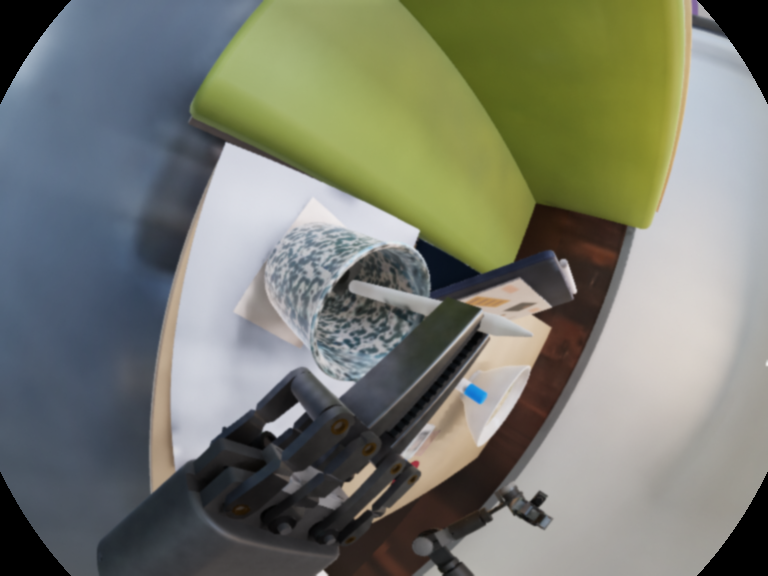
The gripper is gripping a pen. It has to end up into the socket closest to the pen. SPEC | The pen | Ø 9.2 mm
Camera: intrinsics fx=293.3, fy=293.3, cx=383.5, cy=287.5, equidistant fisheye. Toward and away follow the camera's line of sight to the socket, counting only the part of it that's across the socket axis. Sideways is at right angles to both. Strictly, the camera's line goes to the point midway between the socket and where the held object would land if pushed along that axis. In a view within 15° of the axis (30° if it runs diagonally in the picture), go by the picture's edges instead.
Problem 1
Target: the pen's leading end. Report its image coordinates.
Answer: (352, 285)
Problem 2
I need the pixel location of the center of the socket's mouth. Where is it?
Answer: (341, 275)
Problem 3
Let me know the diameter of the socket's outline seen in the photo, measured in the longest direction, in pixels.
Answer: 19
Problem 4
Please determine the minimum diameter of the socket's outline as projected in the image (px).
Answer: 14
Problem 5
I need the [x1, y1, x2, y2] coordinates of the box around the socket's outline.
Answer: [333, 265, 349, 284]
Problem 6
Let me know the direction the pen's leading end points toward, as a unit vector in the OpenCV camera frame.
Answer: [-0.64, -0.16, 0.75]
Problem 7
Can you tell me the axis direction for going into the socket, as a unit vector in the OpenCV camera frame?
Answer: [-0.66, -0.36, 0.66]
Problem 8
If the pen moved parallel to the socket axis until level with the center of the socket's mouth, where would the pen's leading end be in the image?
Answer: (346, 282)
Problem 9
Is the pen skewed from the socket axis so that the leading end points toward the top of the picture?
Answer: no
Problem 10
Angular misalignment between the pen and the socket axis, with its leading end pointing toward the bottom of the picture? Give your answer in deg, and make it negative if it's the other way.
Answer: 9
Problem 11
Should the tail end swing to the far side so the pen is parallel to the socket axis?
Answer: yes
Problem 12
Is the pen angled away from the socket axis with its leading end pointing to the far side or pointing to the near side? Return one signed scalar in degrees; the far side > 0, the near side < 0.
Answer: 9
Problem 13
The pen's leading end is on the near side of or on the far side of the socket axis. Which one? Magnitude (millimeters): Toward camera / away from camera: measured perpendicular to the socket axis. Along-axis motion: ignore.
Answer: 7.8 mm to the far side
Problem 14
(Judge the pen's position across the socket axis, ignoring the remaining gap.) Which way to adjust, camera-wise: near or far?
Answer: Near.
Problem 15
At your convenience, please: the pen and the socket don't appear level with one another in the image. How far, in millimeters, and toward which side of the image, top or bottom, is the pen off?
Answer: Toward the bottom, 2.6 mm
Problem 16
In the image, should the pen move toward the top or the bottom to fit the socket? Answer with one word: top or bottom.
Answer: top
